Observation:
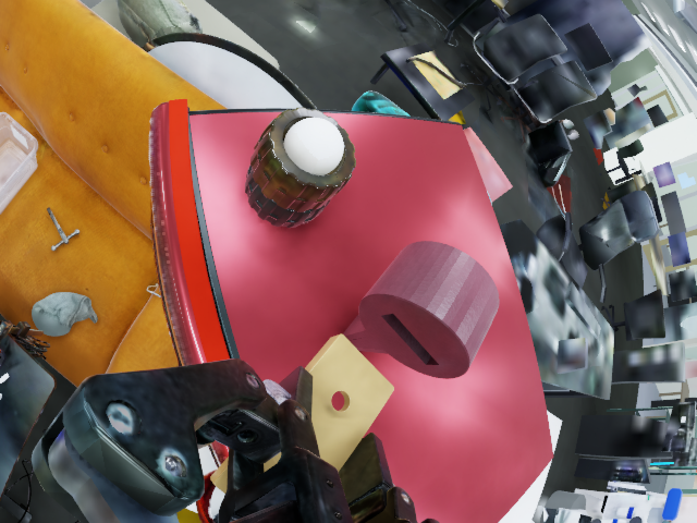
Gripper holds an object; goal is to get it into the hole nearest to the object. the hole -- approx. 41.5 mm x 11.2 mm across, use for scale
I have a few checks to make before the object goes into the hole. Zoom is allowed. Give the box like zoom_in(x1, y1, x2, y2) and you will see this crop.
zoom_in(280, 220, 520, 460)
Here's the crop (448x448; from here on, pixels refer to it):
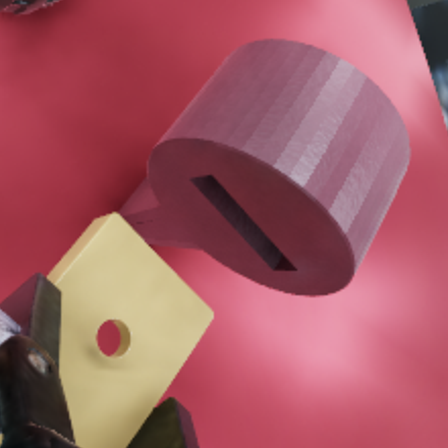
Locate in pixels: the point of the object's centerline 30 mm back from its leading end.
(91, 355)
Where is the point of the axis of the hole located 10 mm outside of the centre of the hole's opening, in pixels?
(226, 252)
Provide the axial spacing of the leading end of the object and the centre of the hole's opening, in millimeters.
28.0 mm
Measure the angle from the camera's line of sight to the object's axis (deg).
64°
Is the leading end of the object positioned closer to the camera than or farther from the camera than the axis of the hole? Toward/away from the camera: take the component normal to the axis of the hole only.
Closer
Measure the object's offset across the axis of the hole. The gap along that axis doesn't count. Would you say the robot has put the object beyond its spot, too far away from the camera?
No
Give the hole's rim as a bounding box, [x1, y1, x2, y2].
[188, 174, 298, 270]
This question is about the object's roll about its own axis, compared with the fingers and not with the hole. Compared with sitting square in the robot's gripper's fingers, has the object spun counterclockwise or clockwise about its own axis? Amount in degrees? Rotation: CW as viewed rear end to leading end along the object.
Clockwise, 1°
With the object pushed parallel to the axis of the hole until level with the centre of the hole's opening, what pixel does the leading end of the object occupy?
(214, 188)
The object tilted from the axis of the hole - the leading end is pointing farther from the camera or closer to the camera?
Farther
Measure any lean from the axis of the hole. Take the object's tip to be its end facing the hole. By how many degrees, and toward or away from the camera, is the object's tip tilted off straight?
7 degrees, away from the camera.
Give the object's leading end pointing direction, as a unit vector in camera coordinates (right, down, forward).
[0.55, -0.58, 0.61]
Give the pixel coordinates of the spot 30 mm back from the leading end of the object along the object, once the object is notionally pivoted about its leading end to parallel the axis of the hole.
(87, 357)
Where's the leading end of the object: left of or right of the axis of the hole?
Left
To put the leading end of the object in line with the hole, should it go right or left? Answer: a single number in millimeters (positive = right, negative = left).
+13.1
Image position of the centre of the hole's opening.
(244, 225)
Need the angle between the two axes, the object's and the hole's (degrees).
7°
